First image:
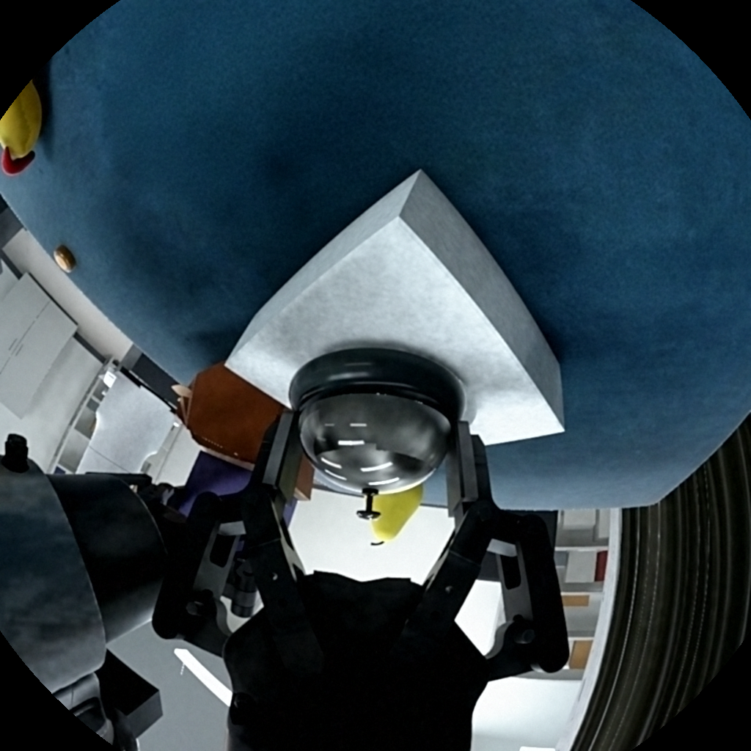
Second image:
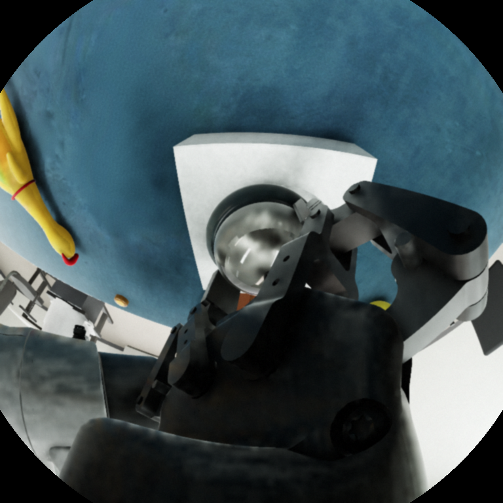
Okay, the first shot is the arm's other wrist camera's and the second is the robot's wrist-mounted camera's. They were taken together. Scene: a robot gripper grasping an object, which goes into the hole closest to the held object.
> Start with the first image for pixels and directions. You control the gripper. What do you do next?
Swing the object's tail end 10° left and 2° away from the camera, pivoting on its leading end. Shift the object 7.8 mm right and 10.5 mm away from the camera. Then push it straight in.
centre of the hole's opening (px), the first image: (393, 403)
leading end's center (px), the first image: (376, 403)
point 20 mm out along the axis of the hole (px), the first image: (384, 438)
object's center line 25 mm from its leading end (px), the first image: (373, 454)
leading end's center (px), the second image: (262, 238)
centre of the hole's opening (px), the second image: (279, 236)
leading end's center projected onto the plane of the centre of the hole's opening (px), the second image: (263, 231)
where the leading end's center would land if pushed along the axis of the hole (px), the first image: (381, 389)
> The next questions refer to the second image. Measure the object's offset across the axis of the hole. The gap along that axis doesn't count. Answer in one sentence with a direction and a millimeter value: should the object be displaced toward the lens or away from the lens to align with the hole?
It should be displaced 4.1 mm away from the lens.
